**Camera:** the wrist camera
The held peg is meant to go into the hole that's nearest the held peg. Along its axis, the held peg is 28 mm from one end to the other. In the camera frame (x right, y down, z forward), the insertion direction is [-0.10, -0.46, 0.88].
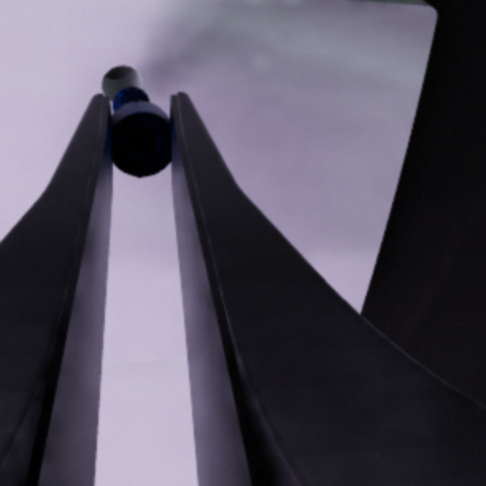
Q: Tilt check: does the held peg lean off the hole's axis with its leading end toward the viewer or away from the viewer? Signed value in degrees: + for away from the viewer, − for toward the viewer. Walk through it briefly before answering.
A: If it were straight, the held peg would be seen about 26° from end-on
It's seen about 16° from end-on
Its tail end leans 26 - 16 = 10° toward the viewer, so its leading end points away from the viewer
So: 10

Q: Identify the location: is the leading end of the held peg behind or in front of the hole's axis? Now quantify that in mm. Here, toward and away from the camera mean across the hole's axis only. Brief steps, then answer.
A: Leading end at [130, 104], hole at [122, 84]
Gap along the axis ≈ 10.3 mm
Pushed straight in, it lands at [125, 85]
Its miss has a component of 1.3 px away from the viewer
Scale that way ≈ 4.09 px/mm
Offset = 1.3 / 4.09 = 0.3 mm
So: 0.3 mm behind

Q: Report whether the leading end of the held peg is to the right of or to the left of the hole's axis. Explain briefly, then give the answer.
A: Leading end at [130, 104], hole at [122, 84]
Gap along the axis ≈ 10.3 mm
Pushed straight in, it lands at [125, 85]
Its miss has a component of 2.8 px to the right
Scale that way ≈ 4.48 px/mm
Offset = 2.8 / 4.48 = 0.6 mm
So: right

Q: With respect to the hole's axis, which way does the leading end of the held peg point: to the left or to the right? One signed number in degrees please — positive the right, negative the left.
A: 0

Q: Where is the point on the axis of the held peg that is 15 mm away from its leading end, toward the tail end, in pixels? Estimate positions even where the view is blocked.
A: [136, 124]

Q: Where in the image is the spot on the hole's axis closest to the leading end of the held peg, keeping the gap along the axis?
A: [127, 103]
